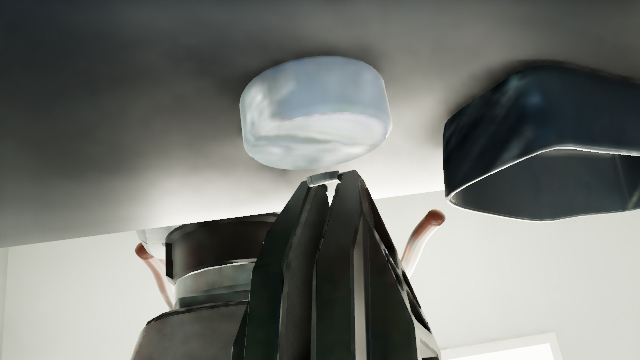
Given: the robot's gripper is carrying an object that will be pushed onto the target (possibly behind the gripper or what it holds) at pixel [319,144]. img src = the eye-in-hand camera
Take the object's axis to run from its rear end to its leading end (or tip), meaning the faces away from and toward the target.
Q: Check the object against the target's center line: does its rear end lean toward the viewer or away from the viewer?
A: away
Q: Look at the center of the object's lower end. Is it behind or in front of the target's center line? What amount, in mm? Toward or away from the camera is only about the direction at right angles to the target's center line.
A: 0.4 mm in front
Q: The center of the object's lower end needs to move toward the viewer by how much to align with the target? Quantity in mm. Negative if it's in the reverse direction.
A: -0.4
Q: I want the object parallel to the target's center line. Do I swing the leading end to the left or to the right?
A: right
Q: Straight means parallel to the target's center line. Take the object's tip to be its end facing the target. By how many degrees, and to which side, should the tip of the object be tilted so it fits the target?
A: 6.6° to the right
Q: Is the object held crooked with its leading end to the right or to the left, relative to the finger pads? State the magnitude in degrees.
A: Hard to tell from this view: somewhere between 13.0° left and 15.0° right. A closer look or another angle would help.
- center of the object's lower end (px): (322, 174)
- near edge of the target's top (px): (314, 111)
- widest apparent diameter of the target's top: 146 px
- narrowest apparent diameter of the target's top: 57 px
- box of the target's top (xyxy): [246, 109, 391, 170]
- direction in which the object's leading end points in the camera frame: [-0.27, -0.96, 0.03]
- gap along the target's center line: 7.8 mm
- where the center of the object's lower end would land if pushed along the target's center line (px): (317, 144)
